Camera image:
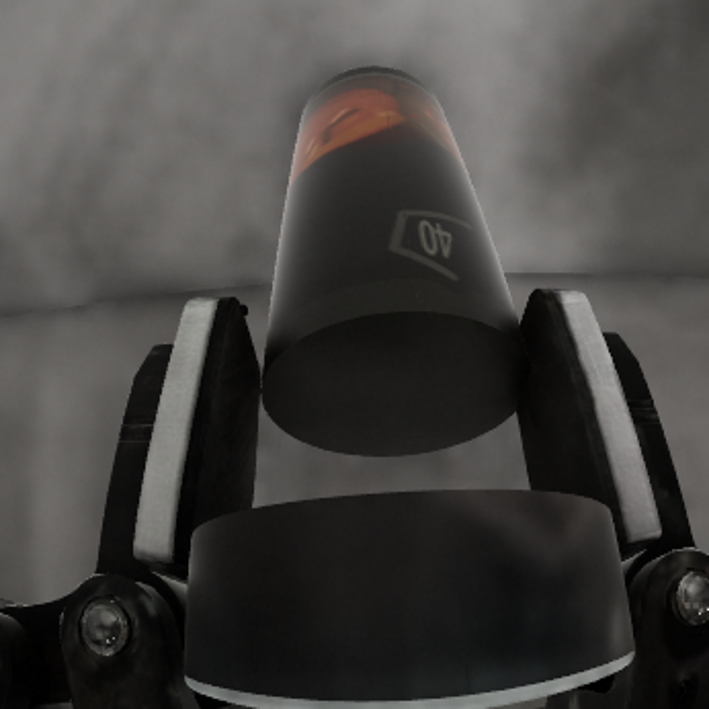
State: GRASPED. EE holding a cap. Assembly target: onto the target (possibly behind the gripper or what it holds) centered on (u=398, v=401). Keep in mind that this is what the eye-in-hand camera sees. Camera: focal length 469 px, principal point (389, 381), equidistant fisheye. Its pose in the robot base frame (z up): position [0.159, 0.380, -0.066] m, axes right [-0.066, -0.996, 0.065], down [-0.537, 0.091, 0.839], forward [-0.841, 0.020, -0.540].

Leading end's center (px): (403, 554)
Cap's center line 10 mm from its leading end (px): (408, 654)
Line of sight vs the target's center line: 59.9°
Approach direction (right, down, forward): [-0.07, -0.84, 0.54]
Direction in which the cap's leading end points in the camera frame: [-0.04, -0.85, 0.53]
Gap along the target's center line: 25.5 mm
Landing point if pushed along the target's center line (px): (386, 346)
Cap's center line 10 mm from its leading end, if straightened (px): (411, 654)
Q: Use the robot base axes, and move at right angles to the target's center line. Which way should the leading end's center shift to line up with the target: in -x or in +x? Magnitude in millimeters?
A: -x, 13.9 mm
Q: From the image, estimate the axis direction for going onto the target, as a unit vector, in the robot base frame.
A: [0.00, 0.00, -1.00]
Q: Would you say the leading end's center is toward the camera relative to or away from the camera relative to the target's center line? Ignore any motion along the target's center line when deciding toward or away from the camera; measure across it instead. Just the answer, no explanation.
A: Toward
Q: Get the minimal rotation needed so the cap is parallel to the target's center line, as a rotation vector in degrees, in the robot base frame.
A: [1, 1, 0]
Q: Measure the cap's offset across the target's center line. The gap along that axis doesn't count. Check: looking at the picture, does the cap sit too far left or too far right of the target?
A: Too far left
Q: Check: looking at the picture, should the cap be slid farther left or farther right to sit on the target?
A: Farther right
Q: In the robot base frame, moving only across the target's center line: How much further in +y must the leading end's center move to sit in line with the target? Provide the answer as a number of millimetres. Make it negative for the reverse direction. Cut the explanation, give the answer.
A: -0.8
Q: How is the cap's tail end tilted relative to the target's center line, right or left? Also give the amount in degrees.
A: Left, 1.2°
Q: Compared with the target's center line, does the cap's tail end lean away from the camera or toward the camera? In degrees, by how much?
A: Away, 0.8°
